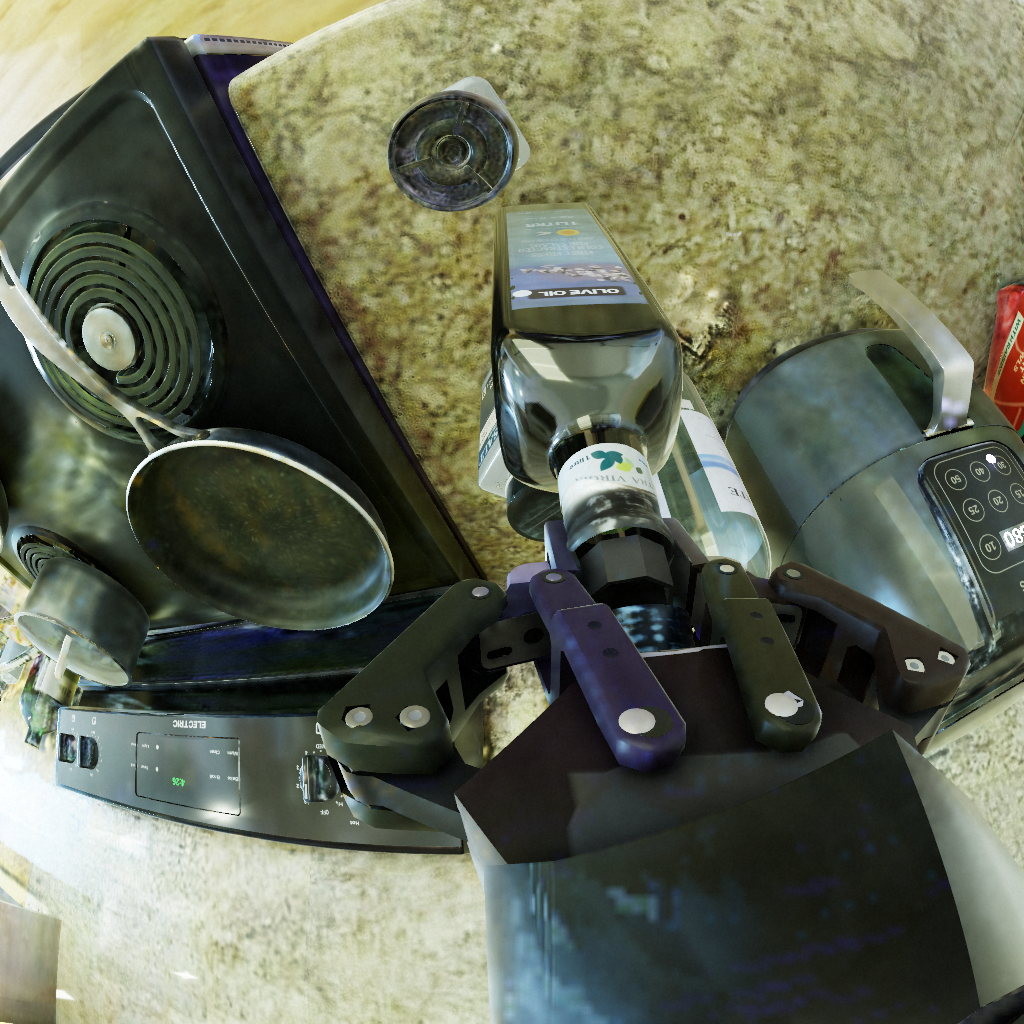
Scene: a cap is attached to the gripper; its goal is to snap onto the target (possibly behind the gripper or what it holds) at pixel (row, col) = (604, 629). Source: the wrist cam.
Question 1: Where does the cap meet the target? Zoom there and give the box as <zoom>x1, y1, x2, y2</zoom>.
<zoom>510, 520, 710, 720</zoom>
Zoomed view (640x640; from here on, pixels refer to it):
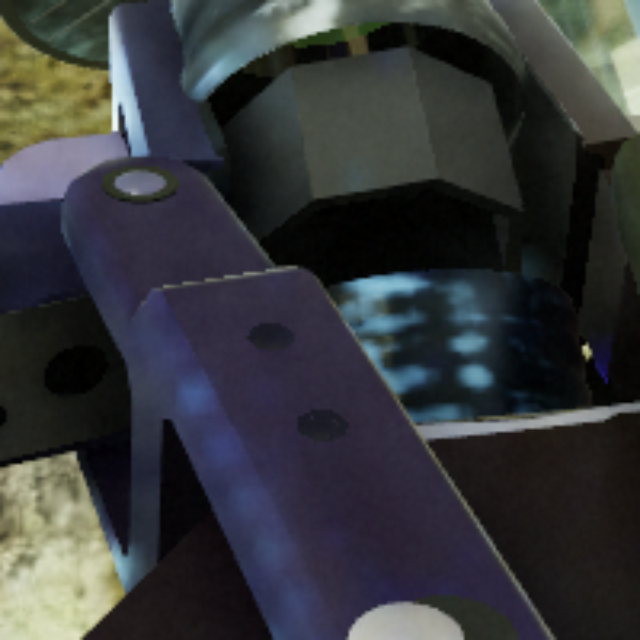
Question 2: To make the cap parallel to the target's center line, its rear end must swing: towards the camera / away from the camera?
towards
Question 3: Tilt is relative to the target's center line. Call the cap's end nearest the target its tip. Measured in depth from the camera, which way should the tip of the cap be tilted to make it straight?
Away from the camera
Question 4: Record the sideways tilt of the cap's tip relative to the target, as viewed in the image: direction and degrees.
Right, 3°
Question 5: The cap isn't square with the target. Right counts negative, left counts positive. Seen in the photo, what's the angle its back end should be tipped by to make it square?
-3°
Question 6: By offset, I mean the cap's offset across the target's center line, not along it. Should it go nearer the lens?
Yes
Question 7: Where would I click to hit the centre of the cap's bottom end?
(394, 340)
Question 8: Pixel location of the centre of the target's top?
(382, 269)
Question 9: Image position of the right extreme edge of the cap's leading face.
(576, 311)
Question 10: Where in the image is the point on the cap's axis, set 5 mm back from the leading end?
(400, 394)
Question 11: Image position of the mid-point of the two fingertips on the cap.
(323, 81)
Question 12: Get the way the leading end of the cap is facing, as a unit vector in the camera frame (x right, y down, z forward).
[-0.02, -0.84, 0.55]
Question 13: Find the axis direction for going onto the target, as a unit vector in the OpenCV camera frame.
[-0.02, -0.73, 0.68]
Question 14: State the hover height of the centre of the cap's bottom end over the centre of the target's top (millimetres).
5.3
